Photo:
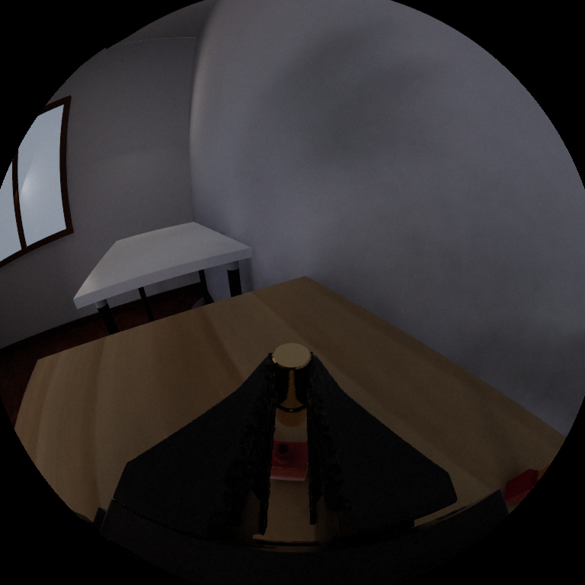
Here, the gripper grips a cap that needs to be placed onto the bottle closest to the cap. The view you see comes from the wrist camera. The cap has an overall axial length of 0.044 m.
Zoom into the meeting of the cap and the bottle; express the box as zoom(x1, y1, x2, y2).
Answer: zoom(230, 360, 340, 470)
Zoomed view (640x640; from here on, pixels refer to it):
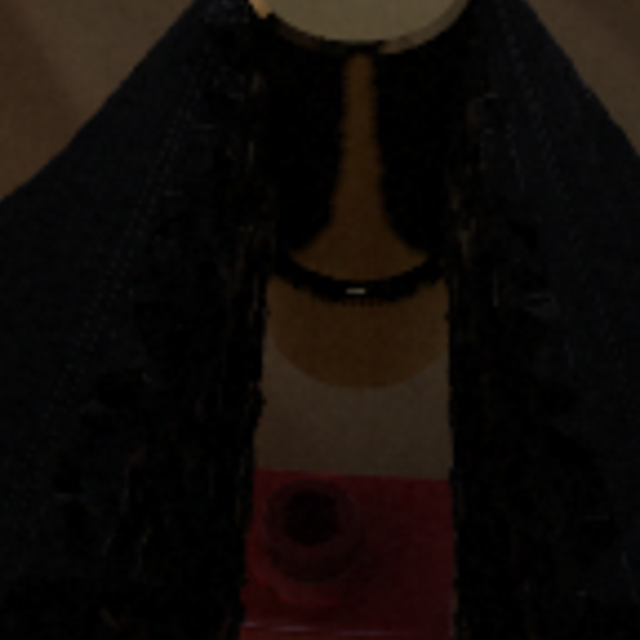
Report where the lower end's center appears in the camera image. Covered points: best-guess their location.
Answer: [361, 308]
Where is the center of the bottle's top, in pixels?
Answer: [310, 518]
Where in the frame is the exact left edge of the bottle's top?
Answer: [261, 519]
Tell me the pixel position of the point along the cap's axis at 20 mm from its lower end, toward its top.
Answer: [360, 180]
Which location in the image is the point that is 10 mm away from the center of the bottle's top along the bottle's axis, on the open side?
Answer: [306, 485]
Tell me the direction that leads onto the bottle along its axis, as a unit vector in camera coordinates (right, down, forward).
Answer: [0.00, 0.89, 0.46]
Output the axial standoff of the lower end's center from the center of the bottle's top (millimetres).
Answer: 33
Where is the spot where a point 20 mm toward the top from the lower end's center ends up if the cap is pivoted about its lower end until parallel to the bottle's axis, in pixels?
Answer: [359, 184]
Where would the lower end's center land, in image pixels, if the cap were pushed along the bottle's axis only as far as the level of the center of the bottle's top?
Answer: [363, 446]
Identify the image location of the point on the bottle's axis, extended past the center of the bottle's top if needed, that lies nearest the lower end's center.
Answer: [296, 393]
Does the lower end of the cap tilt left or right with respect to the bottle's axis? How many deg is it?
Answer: 0°
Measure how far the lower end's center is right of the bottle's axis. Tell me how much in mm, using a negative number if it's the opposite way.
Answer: 6
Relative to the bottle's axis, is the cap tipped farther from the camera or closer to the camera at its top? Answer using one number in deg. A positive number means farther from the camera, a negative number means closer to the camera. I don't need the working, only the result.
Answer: 1
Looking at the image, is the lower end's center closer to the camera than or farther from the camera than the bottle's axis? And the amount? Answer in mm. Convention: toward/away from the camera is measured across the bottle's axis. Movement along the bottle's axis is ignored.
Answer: 9 mm farther
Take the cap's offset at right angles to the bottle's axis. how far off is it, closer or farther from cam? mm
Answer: farther, 9 mm
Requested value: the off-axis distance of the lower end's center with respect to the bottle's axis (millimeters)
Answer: 11
